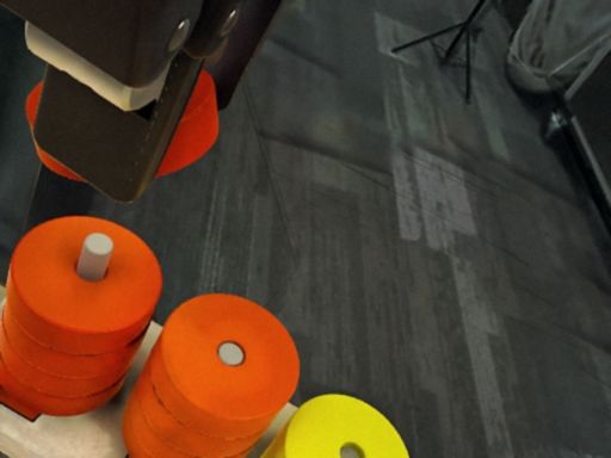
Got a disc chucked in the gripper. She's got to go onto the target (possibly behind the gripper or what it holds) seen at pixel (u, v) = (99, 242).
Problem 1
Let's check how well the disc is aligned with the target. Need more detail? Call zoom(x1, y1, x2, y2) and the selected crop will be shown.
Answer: zoom(0, 30, 270, 300)
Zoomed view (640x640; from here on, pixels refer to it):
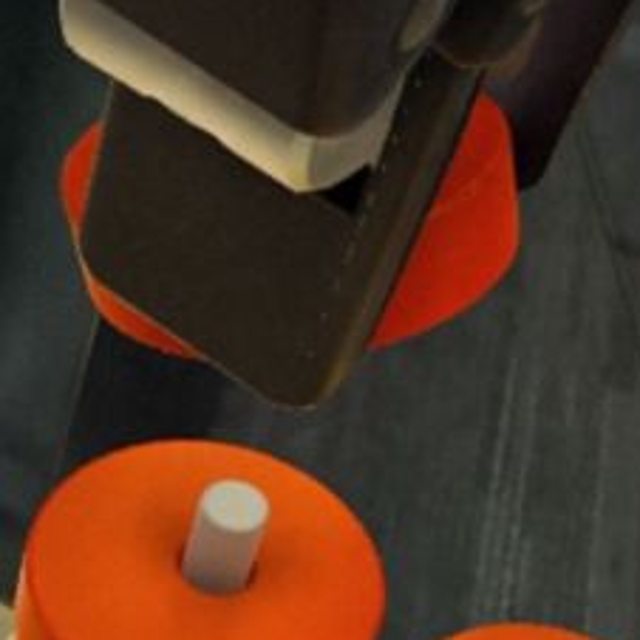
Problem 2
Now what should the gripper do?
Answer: Swing the disc's top 23.9° to the right and 8.0° nearer to the camera, pivoting on its bottom. Shift the disc 0.6 mm to the right. Then push it straight on.
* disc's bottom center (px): (308, 250)
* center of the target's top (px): (236, 503)
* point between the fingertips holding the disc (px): (337, 220)
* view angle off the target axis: 41.5°
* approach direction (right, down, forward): [-0.39, 0.65, 0.65]
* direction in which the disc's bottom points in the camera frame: [0.01, 0.79, 0.61]
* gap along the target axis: 34.9 mm
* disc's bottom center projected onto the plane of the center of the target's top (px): (230, 501)
